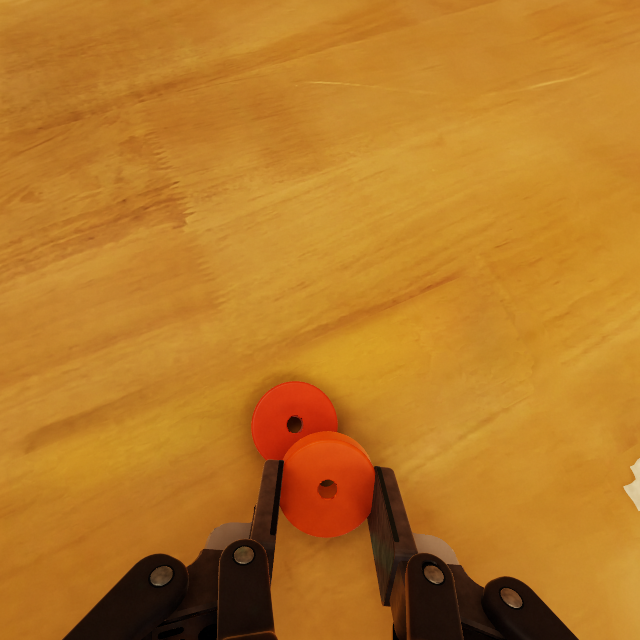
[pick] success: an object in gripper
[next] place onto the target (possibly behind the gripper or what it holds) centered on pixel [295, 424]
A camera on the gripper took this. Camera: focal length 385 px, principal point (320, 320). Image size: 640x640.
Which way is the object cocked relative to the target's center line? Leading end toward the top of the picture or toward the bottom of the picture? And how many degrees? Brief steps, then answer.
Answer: Leading end at (326, 477)
10 mm back along its center line: (327, 490)
If it were straight, that would be at (330, 480)
The difference has a component of 9.6 px toward the bottom of the picture
At about 3.01 px/mm, that's 9.6 / 3.01 = 3.2 mm
Its back end leans asin(3.2 / 10) = 19° that way, so its leading end points toward the top of the picture
Answer: 19° up
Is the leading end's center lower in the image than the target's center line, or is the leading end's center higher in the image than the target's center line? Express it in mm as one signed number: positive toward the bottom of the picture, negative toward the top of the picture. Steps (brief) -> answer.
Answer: Leading end at (326, 477), target at (295, 424)
Gap along the axis ≈ 10.2 mm
Pushed straight on, it lands at (322, 474)
Its miss has a component of 49.8 px toward the bottom of the picture
Scale that way ≈ 2.55 px/mm
Offset = 49.8 / 2.55 = 19.5 mm
Answer: 19.5
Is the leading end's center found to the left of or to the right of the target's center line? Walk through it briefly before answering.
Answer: Leading end at (326, 477), target at (295, 424)
Gap along the axis ≈ 10.2 mm
Pushed straight on, it lands at (322, 474)
Its miss has a component of 27.5 px to the right
Scale that way ≈ 2.4 px/mm
Offset = 27.5 / 2.4 = 11.5 mm
Answer: right
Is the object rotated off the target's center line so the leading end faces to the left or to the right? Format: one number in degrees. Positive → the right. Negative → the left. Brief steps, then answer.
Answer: Leading end at (326, 477)
10 mm back along its center line: (327, 490)
If it were straight, that would be at (330, 480)
The difference has a component of 2.2 px to the left
At about 2.76 px/mm, that's 2.2 / 2.76 = 0.8 mm
Its back end leans asin(0.8 / 10) = 5° that way, so its leading end points to the right
Answer: 5
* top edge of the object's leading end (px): (326, 430)
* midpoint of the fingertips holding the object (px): (326, 481)
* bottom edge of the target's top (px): (294, 471)
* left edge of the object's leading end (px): (278, 476)
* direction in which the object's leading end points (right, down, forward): [-0.05, -0.05, 1.00]
